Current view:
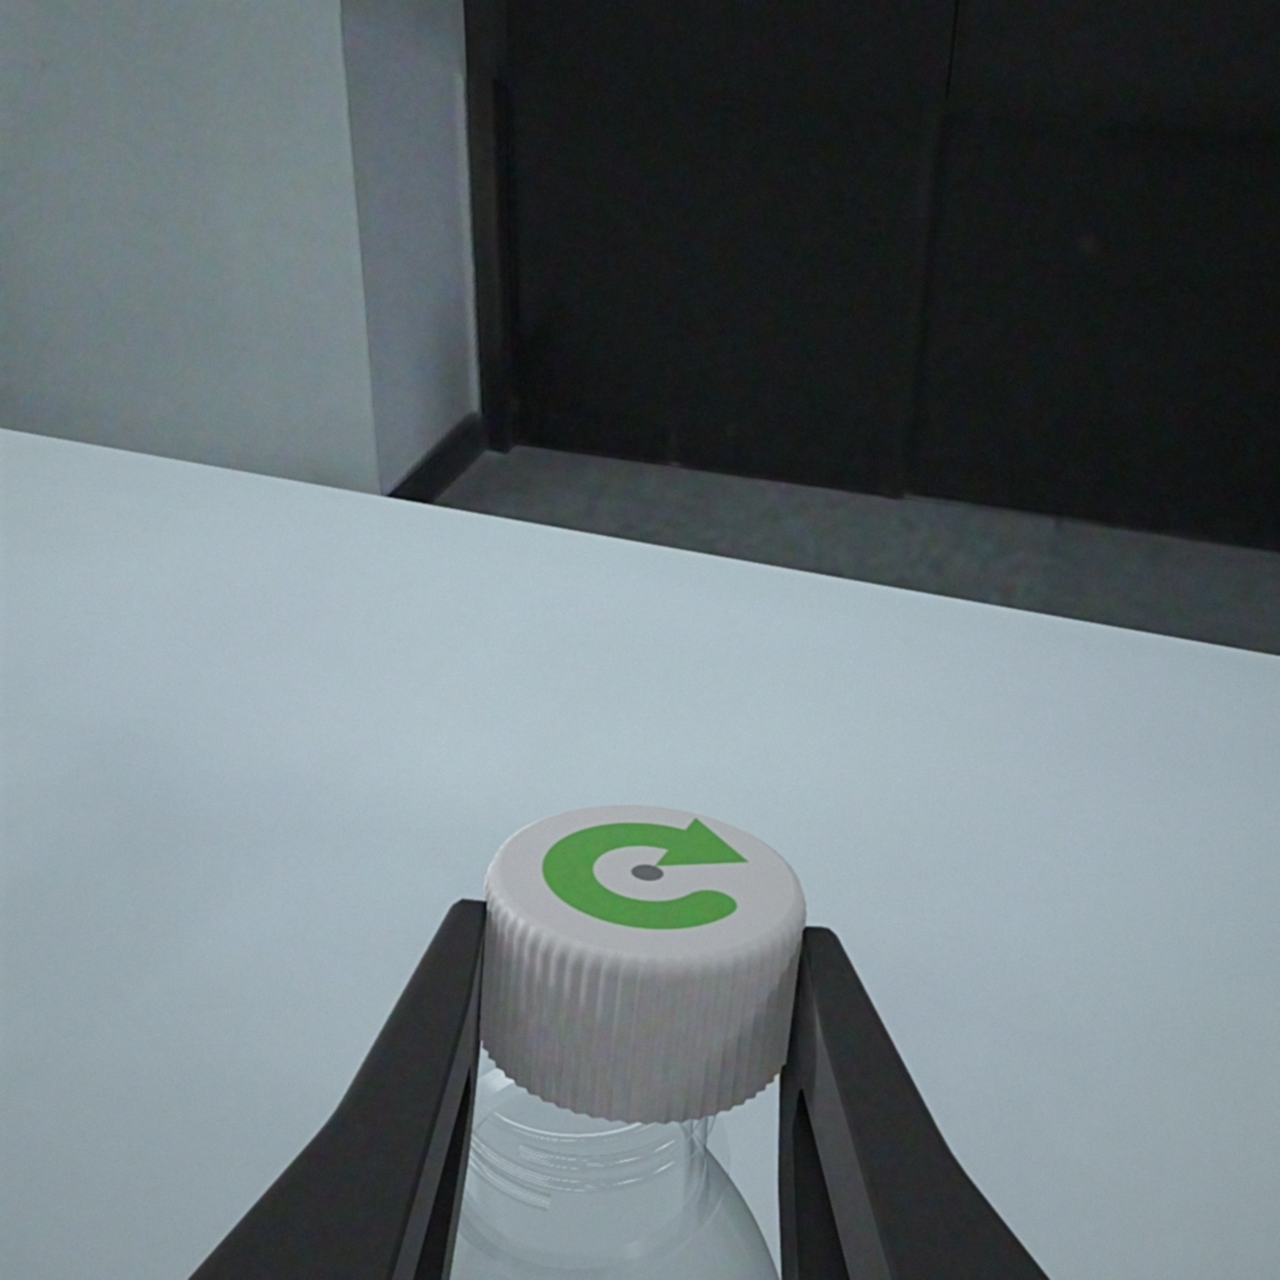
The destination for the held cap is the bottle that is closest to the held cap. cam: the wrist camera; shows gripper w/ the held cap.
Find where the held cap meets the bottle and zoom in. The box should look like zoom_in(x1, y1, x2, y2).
zoom_in(190, 560, 910, 1280)
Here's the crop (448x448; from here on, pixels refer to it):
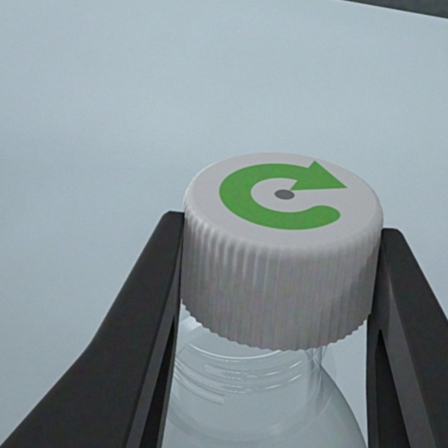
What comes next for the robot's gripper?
Swing the held cap's back end 4° left and 9° closer to the camera, pivoting on its lower end. Shift the held cap 5.5 mm left and 2.5 mm farther from the camera. Then slide it straight on.
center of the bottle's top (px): (241, 298)
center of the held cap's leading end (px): (275, 286)
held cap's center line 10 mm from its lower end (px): (281, 233)
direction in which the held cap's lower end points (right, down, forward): [-0.08, 0.93, 0.35]
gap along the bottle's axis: 4.9 mm
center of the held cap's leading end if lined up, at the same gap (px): (241, 276)
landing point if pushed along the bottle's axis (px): (275, 309)
